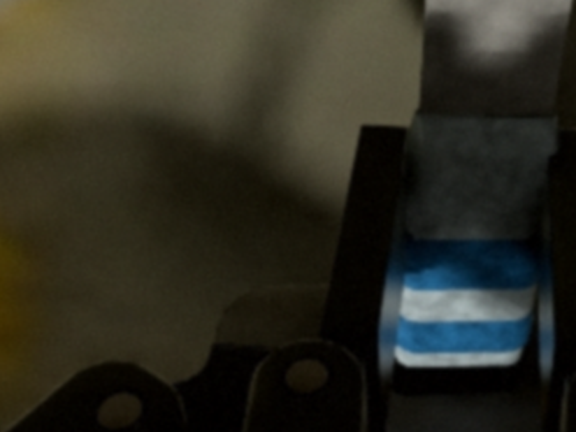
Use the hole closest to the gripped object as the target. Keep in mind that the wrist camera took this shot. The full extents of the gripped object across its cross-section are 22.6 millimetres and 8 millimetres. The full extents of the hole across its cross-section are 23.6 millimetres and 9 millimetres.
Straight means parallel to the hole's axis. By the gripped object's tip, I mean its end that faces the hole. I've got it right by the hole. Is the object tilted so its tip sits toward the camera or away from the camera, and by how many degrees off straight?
Tip away from the camera, 3°
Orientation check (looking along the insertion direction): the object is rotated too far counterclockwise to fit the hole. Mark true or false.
True
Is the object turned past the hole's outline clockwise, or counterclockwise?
counterclockwise
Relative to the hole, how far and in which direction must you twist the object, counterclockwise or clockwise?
Twist it 5° clockwise.
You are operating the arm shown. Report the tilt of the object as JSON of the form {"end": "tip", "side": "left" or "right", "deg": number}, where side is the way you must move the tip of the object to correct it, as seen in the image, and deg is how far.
{"end": "tip", "side": "right", "deg": 10}
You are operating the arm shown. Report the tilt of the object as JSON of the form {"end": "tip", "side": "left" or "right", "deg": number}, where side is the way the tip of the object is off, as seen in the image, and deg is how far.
{"end": "tip", "side": "left", "deg": 10}
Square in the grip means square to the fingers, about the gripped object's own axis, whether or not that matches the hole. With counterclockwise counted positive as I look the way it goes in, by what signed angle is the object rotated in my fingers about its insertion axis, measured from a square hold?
7°
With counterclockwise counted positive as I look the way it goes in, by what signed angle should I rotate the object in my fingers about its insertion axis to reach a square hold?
-7°
